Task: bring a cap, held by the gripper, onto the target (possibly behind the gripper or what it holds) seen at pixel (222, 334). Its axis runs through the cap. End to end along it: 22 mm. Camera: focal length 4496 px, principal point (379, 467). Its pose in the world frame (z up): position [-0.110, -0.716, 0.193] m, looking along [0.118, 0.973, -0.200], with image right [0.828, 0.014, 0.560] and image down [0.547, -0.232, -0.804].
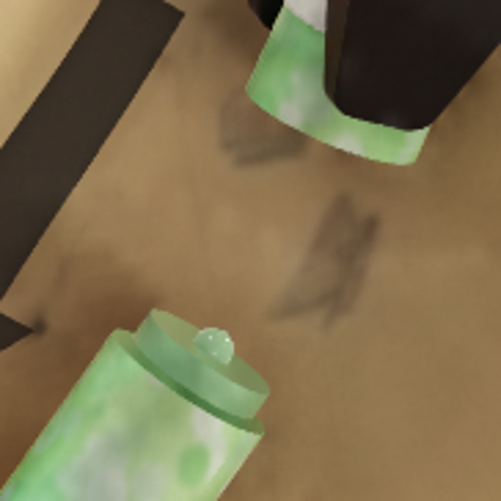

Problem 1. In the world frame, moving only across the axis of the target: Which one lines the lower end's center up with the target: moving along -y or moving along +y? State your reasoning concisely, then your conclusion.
Move right ≈ 3.0 mm, along [1.00, -0.07, 0.00]
Move farther from the camera ≈ -2.5 mm, along [0.07, 1.00, 0.00]
y: 3.0 × -0.07 + -2.5 × 1.0 = -2.7 mm
=> -y
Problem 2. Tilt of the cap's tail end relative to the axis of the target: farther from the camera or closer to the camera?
closer
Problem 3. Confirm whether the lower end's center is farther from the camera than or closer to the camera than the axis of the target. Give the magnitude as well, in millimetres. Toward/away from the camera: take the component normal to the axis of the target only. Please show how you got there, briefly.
Lower end at (330, 124), target at (222, 334)
Gap along the axis ≈ 23.8 mm
Pushed straight on, it lands at (201, 314)
Its miss has a component of 4.7 px farther from the camera
Scale that way ≈ 1.9 px/mm
Offset = 4.7 / 1.9 = 2.5 mm
=> 2.5 mm farther
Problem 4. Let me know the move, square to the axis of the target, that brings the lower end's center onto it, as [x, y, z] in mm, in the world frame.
[2.8, -2.7, 0.0]
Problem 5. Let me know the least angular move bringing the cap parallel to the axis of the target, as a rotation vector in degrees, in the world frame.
[-5, 11, 0]
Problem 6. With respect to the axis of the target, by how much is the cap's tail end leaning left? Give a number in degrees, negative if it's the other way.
10
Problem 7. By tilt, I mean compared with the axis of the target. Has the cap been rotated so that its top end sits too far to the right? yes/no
no
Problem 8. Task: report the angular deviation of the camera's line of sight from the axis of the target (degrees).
79
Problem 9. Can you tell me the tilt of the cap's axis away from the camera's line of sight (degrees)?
77
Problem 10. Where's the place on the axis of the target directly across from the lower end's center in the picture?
(352, 143)
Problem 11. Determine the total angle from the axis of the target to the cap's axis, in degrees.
11
